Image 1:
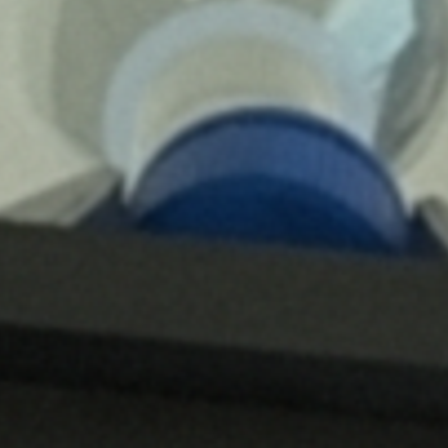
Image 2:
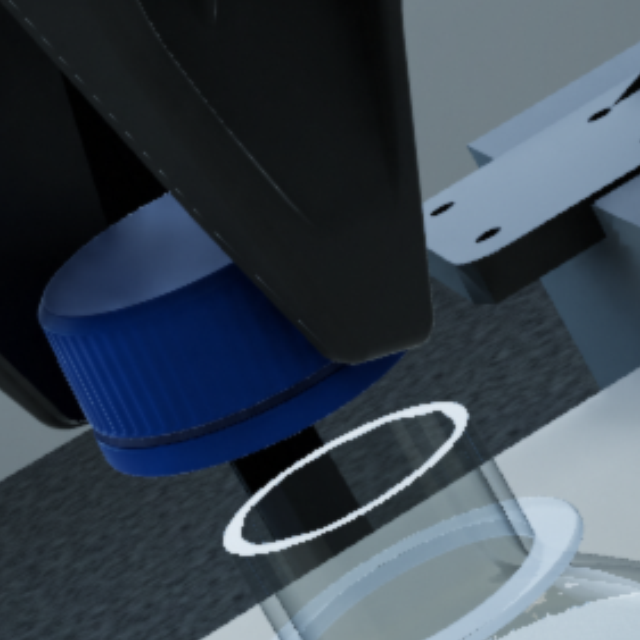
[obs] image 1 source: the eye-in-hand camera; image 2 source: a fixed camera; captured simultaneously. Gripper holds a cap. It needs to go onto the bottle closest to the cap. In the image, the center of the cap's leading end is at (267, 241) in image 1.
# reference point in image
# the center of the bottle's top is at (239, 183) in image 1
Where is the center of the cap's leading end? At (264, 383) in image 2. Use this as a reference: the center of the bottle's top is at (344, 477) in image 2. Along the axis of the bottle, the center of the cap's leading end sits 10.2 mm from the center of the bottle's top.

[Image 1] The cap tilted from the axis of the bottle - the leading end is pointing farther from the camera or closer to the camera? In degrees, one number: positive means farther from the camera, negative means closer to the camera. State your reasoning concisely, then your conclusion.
If it were straight, the cap would be seen about 32° from end-on
It's seen about 30° from end-on
Its tail end leans 32 - 30 = 2° closer to the camera, so its leading end points farther from the camera
Answer: +2
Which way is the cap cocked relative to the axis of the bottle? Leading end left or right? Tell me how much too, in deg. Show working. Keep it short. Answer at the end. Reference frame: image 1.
Leading end at (267, 241)
10 mm back along its center line: (260, 295)
If it were straight, that would be at (270, 298)
The difference has a component of 9.9 px left
At about 10.3 px/mm, that's 9.9 / 10.3 = 1.0 mm
Its tail end leans asin(1.0 / 10) = 6° that way, so its leading end points right
Answer: 6° right
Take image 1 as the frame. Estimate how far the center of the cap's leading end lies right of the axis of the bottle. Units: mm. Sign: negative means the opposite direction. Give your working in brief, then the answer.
Leading end at (267, 241), bottle at (239, 183)
Gap along the axis ≈ 10.2 mm
Pushed straight on, it lands at (265, 188)
Its miss has a component of 25.8 px right
Scale that way ≈ 9.09 px/mm
Offset = 25.8 / 9.09 = 2.8 mm
Answer: +2.8
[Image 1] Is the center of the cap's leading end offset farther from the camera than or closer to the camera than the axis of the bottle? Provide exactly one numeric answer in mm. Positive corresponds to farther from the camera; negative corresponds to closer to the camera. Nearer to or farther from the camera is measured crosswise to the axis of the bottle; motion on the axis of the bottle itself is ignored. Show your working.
Image 1: leading end at (267, 241), bottle at (239, 183)
Image 2: leading end at (264, 383), bottle at (344, 477)
Let g be the gap along the axis, d the offset away from image 1's camera, and s the offset to the right in image 1
s ≈ 2.8 mm
In image 1 it looks 5.7 mm out along the axis: 0.5 g + 0.87 d - 0.01 s = 5.7
In image 2 it looks 10.4 mm out along the axis: 0.96 g + 0.23 d + 0.16 s = 10.4
Solving: g = 10.2 mm, d = 0.7 mm
Answer: +0.7
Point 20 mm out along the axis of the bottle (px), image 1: (241, 291)
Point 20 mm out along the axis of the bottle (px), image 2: (231, 281)
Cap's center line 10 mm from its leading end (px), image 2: (215, 283)
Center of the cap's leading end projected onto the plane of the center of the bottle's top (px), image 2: (321, 482)
